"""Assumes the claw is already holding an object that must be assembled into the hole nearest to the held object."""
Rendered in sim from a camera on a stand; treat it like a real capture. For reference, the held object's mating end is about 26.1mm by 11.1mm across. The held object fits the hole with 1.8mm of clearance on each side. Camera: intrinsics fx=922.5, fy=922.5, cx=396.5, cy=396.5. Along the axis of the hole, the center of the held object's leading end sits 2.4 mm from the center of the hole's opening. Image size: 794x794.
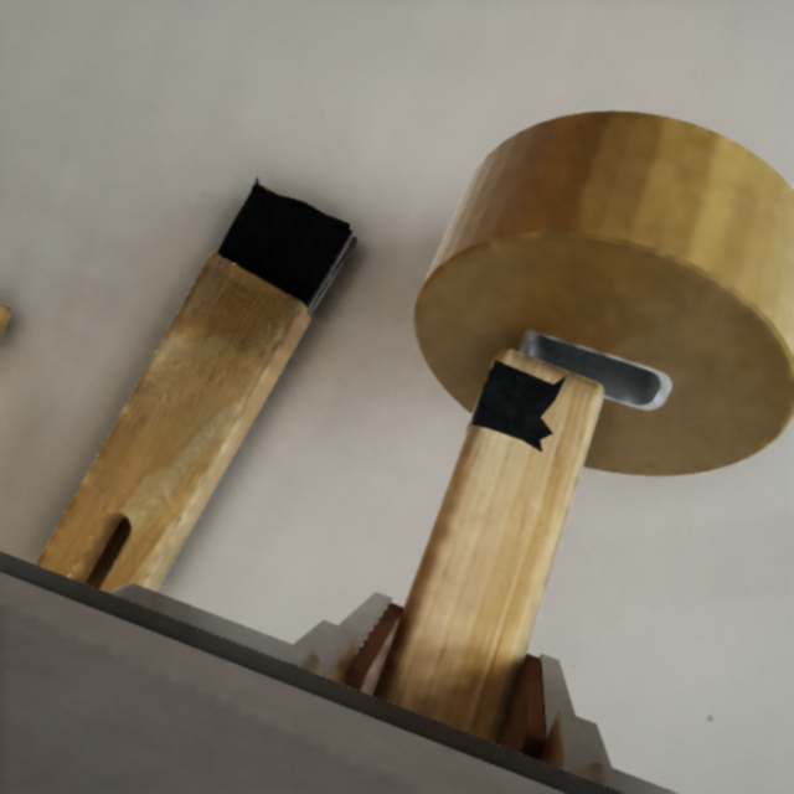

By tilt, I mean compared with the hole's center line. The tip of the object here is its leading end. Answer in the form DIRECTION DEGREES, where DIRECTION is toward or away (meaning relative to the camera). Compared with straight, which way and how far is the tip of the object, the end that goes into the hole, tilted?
toward 6
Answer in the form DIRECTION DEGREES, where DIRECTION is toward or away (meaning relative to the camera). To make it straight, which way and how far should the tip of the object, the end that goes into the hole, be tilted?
away 6
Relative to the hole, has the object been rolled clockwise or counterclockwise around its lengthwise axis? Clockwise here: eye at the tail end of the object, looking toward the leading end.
clockwise
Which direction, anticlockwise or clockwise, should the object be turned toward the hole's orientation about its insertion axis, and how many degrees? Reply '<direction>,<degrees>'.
anticlockwise,7
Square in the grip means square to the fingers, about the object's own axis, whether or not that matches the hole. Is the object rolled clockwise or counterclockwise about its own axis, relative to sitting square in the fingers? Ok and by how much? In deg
6° clockwise
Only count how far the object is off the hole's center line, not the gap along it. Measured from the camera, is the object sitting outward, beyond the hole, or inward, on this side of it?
Outward
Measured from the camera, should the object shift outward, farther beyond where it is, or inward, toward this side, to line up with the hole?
Inward
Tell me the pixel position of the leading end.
(549, 372)
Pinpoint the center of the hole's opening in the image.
(592, 372)
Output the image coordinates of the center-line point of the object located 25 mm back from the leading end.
(517, 469)
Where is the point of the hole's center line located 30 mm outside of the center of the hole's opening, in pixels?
(558, 485)
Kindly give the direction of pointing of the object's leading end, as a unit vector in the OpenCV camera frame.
[0.34, -0.85, 0.40]
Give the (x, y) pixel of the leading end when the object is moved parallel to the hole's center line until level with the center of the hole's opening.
(552, 364)
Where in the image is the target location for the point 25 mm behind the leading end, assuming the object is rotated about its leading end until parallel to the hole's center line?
(519, 464)
